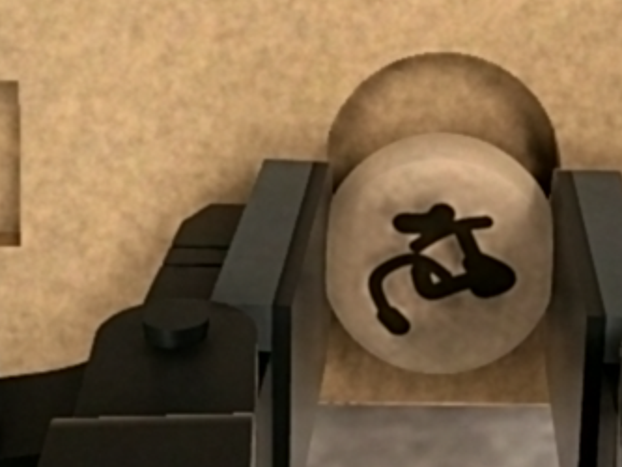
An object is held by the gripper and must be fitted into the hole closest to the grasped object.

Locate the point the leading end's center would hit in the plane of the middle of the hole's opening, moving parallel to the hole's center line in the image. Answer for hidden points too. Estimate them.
(439, 229)

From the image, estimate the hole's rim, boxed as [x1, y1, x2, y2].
[323, 51, 561, 285]

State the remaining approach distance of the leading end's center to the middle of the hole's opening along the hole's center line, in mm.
Unclear when looking along the axis: probably 0 to 7 mm. A look from the side would settle it.

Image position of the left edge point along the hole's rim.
(323, 170)

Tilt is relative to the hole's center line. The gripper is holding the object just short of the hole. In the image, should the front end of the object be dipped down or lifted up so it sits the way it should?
down

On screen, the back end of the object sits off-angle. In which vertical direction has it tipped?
Down

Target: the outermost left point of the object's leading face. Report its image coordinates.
(329, 233)

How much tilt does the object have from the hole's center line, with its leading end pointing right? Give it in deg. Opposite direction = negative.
1

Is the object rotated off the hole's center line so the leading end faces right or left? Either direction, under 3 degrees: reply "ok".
ok

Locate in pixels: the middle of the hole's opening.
(442, 169)

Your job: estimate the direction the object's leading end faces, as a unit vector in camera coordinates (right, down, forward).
[0.00, -0.24, 0.97]

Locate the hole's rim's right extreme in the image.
(561, 169)

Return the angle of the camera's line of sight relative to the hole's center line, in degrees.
12

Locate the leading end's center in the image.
(439, 233)

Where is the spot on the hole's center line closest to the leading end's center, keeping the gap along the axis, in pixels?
(442, 173)

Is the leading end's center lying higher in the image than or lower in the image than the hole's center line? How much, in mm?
6.6 mm lower
